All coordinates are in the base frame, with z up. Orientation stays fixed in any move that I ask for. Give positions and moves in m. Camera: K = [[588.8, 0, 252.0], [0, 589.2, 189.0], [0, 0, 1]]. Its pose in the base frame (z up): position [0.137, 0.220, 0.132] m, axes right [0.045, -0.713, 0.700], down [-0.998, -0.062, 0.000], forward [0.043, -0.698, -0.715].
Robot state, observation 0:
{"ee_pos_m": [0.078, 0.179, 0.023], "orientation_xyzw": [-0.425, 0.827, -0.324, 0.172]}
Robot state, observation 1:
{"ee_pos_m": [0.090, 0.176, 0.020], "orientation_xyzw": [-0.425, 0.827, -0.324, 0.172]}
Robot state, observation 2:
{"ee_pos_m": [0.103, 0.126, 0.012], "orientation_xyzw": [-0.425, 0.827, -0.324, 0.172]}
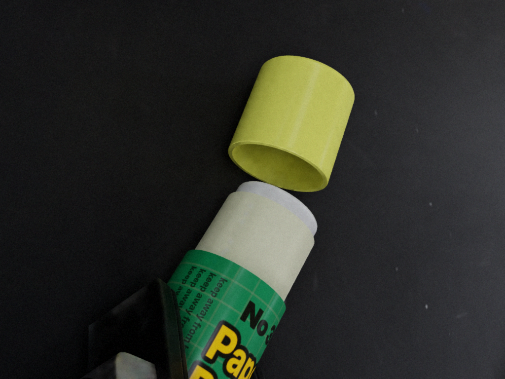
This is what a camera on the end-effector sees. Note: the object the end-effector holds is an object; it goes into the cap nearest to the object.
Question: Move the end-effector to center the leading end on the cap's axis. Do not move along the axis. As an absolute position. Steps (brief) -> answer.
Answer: Now at [0.103, 0.126, 0.012]
Move by [0.000, 0.001, -0.005]
x: 0.103 + 0.000 = 0.103
y: 0.126 + 0.001 = 0.127
z: 0.012 - 0.005 = 0.007
=> [0.103, 0.127, 0.007]
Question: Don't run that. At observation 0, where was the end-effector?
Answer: [0.078, 0.179, 0.023]
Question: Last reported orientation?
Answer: [-0.425, 0.827, -0.324, 0.172]
